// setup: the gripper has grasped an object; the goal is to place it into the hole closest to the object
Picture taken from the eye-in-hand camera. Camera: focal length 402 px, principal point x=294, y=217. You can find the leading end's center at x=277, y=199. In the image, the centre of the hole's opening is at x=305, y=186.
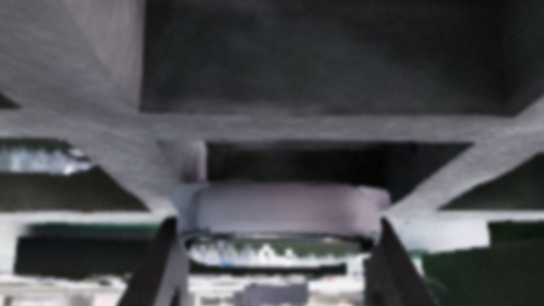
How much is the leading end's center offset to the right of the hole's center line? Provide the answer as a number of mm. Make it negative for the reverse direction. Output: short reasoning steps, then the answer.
Leading end at x=277, y=199, hole at x=305, y=186
Gap along the axis ≈ 3.1 mm
Pushed straight in, it lands at x=277, y=187
Its miss has a component of 27.7 px to the left
Scale that way ≈ 3.99 px/mm
Offset = 27.7 / 3.99 = 6.9 mm
Answer: -6.9
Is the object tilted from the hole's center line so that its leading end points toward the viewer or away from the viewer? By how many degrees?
away, 4°
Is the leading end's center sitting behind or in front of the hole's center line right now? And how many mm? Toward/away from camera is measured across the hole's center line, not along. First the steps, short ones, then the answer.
Leading end at x=277, y=199, hole at x=305, y=186
Gap along the axis ≈ 3.1 mm
Pushed straight in, it lands at x=277, y=187
Its miss has a component of 0.3 px away from the viewer
Scale that way ≈ 1.09 px/mm
Offset = 0.3 / 1.09 = 0.3 mm
Answer: behind, 0.3 mm
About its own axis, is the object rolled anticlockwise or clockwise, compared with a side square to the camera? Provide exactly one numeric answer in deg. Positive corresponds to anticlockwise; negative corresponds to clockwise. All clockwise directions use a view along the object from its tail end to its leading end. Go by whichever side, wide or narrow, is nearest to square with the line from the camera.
-6
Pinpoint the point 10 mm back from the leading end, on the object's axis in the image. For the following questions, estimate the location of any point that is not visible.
x=278, y=238
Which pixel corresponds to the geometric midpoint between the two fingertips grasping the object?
x=277, y=227
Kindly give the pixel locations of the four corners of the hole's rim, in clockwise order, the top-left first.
x=150, y=139, x=479, y=140, x=387, y=211, x=205, y=212
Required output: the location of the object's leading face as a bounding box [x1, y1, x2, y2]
[191, 172, 372, 217]
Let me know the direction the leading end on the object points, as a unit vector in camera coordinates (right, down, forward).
[-0.02, -0.96, 0.27]
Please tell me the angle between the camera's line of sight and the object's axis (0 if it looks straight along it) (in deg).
71°
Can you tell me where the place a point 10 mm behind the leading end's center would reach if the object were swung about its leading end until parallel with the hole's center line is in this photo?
x=277, y=238
